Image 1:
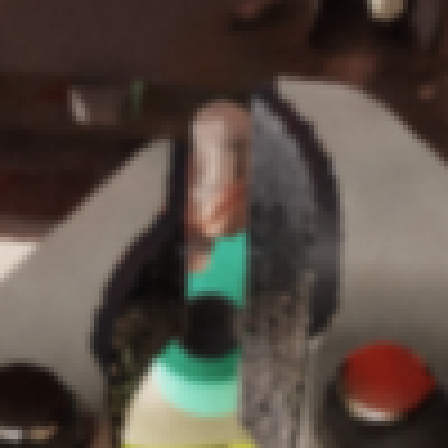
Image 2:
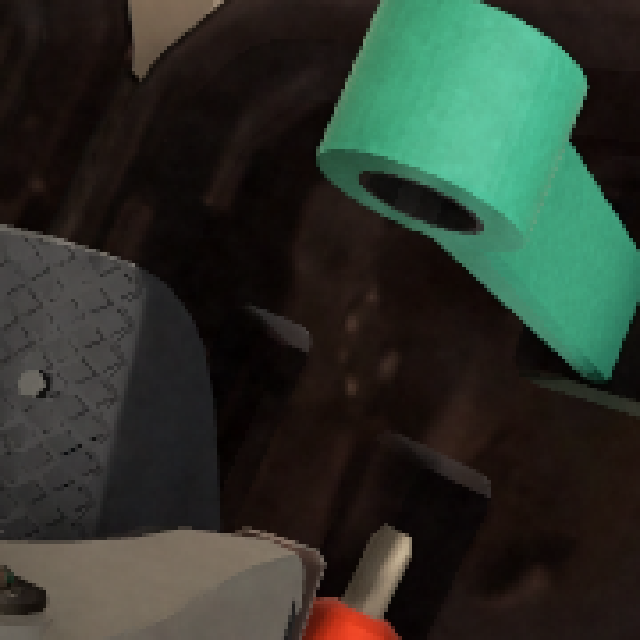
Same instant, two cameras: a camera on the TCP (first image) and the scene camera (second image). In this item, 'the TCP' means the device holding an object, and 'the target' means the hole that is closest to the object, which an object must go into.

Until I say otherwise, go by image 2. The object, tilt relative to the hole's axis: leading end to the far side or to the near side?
Near side
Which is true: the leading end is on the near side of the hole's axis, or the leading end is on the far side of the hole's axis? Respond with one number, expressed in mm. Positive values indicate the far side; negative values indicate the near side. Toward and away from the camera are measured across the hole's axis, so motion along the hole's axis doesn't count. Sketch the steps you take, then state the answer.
Image 2: leading end at [281, 539], hole at [421, 203]
Image 1: leading end at [221, 216], hole at [208, 325]
Let g be the gap along the axis, d the offset away from image 2's camera, and s the offset to the right in image 2
s ≈ -0.2 mm
In image 2 it looks 33.2 mm out along the axis: 0.97 g + 0.26 d = 33.2
In image 1 it looks 2.1 mm across the axis (right is positive): 0.74 d - 0.67 s = 2.1
Solving: g = 33.5 mm, d = 2.7 mm
So: 2.7
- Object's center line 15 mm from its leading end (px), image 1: [222, 146]
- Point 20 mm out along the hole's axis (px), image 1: [207, 271]
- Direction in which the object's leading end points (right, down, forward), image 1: [0.00, 0.75, 0.66]
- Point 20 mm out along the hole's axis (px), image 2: [340, 401]
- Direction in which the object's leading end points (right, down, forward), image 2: [0.30, -0.95, 0.04]
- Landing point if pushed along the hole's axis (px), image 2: [416, 209]
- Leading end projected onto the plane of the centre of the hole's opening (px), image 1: [221, 317]
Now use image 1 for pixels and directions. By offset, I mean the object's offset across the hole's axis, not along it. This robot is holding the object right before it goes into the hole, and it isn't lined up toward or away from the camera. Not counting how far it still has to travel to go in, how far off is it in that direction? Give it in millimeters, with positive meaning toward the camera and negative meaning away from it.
-1.6 mm
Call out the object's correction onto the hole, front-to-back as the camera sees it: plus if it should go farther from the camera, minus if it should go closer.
-1.6 mm
